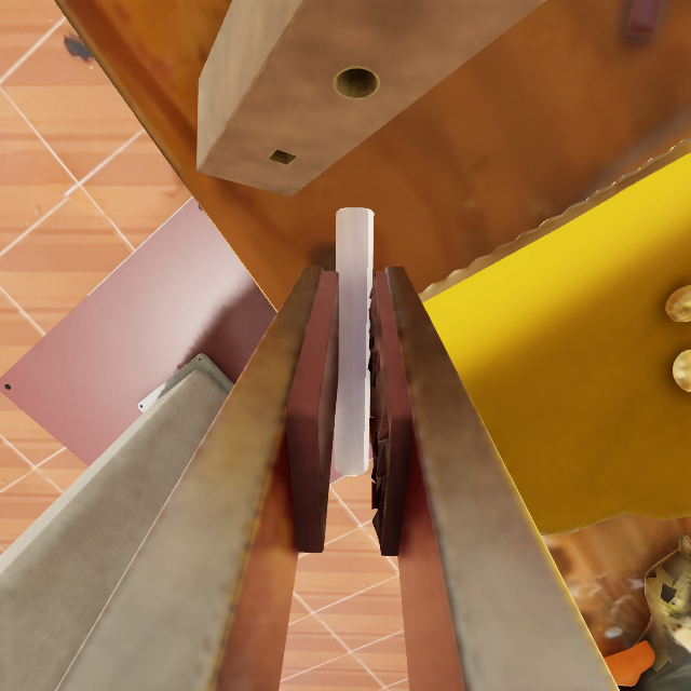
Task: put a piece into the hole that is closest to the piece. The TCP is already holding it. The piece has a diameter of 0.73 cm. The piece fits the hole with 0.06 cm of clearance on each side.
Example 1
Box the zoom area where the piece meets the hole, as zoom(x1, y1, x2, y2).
zoom(140, 0, 570, 430)
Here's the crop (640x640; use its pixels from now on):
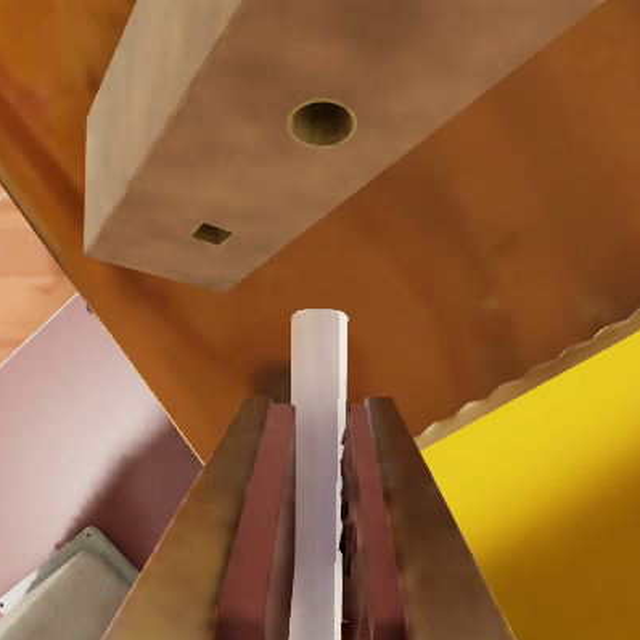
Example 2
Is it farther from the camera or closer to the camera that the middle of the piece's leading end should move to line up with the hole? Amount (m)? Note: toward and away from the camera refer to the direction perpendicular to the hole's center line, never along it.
farther, 0.0016 m
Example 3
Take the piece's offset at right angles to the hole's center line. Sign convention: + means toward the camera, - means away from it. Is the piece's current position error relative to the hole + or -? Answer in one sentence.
The error is +.
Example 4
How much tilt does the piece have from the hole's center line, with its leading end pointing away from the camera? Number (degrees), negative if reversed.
-12
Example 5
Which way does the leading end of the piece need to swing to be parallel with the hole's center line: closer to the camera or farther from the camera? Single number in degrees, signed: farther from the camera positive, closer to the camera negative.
+12
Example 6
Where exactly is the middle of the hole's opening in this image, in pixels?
(321, 125)
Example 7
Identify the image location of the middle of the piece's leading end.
(319, 313)
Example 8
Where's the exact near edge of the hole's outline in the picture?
(322, 101)
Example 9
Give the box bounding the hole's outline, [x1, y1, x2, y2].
[291, 101, 353, 145]
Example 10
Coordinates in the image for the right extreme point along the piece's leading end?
(347, 313)
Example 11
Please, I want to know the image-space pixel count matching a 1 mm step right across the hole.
7.4
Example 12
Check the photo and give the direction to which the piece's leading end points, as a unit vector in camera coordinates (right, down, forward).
[0.01, -0.99, -0.16]
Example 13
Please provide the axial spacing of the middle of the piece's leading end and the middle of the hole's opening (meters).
0.0264 m
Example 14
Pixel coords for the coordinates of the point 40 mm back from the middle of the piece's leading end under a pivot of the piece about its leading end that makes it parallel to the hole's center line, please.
(318, 623)
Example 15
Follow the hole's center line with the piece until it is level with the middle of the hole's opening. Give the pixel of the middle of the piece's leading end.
(320, 116)
